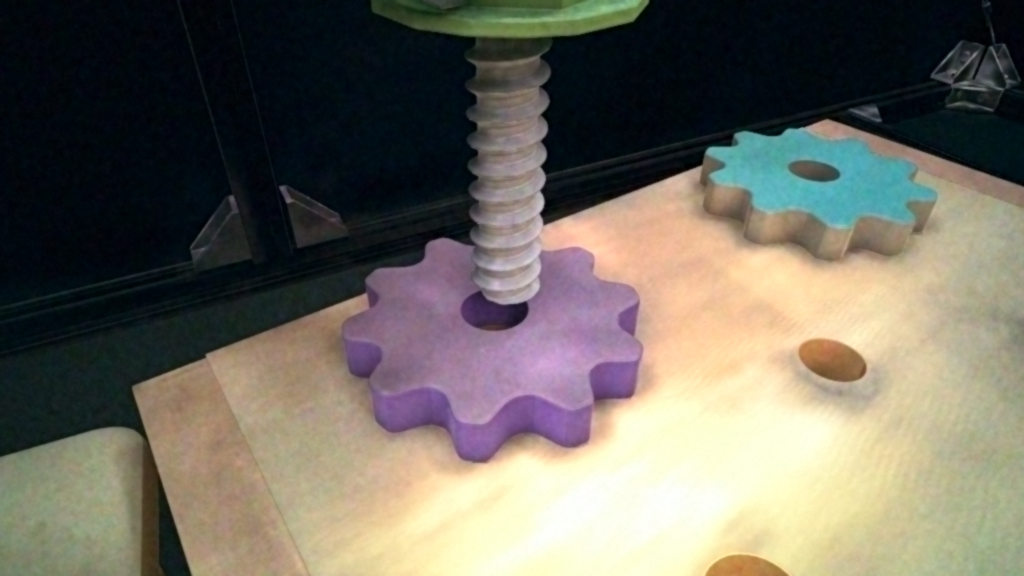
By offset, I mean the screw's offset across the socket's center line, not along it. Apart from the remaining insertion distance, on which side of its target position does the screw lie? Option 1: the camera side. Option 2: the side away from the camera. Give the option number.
1
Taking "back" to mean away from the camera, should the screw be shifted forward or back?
back
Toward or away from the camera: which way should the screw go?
Away from the camera
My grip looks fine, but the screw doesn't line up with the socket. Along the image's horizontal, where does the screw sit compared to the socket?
To the right of it.
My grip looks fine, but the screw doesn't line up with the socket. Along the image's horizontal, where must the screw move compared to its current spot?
To the left of it.
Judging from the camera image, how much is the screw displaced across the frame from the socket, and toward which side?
2 mm toward the right
